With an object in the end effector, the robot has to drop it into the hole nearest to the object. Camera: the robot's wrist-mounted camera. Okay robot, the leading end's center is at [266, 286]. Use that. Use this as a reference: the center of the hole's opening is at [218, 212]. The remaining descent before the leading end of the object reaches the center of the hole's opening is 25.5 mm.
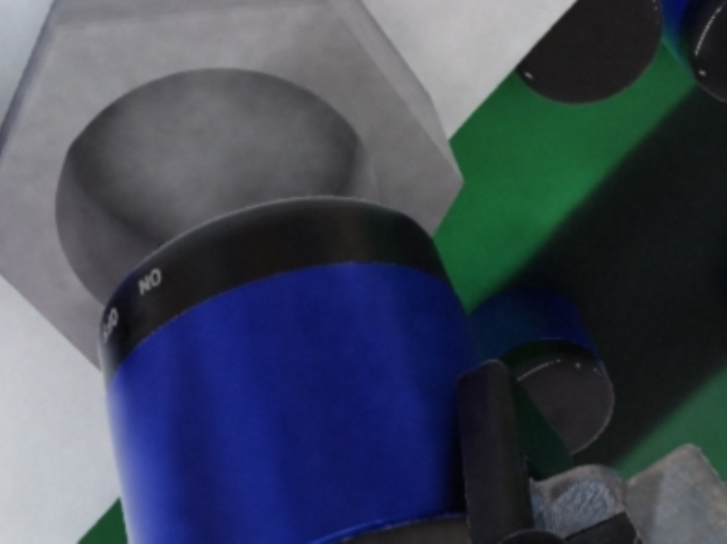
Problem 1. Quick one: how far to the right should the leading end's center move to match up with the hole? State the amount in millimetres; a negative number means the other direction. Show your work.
Leading end at [266, 286], hole at [218, 212]
Gap along the axis ≈ 25.5 mm
Pushed straight in, it lands at [258, 206]
Its miss has a component of 40.9 px to the right
Scale that way ≈ 5.37 px/mm
Offset = 40.9 / 5.37 = 7.6 mm
Answer: -7.6
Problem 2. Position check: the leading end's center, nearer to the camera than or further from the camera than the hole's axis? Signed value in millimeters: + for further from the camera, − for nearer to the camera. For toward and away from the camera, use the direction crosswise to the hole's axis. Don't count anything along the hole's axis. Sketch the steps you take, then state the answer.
Leading end at [266, 286], hole at [218, 212]
Gap along the axis ≈ 25.5 mm
Pushed straight in, it lands at [258, 206]
Its miss has a component of 3.0 px nearer to the camera
Scale that way ≈ 4.56 px/mm
Offset = 3.0 / 4.56 = 0.7 mm
Answer: -0.7
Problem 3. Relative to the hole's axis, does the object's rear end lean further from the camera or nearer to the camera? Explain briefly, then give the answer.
Leading end at [266, 286]
30 mm back along its center line: [313, 450]
If it were straight, that would be at [277, 405]
The difference has a component of 61.5 px further from the camera
At about 5.13 px/mm, that's 61.5 / 5.13 = 12.0 mm
Its rear end leans asin(12.0 / 30) = 24° that way, so its leading end points nearer to the camera
Answer: further
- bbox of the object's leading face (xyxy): [107, 189, 416, 368]
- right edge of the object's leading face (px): [417, 251]
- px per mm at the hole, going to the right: 5.4
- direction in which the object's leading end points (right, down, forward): [-0.28, -0.75, 0.60]
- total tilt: 26°
